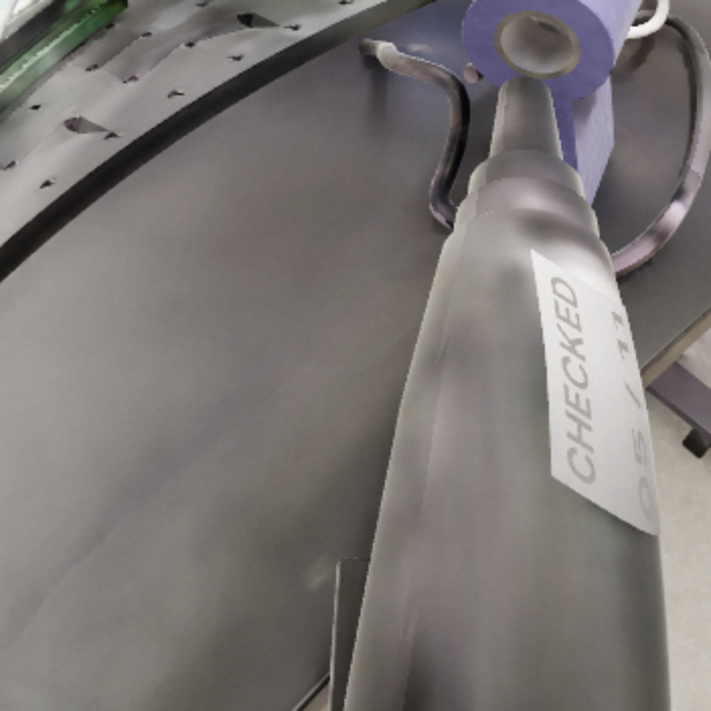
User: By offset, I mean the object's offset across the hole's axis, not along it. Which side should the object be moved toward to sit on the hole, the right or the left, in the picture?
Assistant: left
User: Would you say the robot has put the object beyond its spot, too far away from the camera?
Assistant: No
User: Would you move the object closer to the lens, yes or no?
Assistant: No
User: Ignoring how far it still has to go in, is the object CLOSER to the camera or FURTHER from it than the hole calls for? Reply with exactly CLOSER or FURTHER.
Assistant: CLOSER
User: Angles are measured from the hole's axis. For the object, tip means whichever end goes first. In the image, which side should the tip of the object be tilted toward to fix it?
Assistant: Right
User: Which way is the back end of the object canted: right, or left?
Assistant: It's canted right.
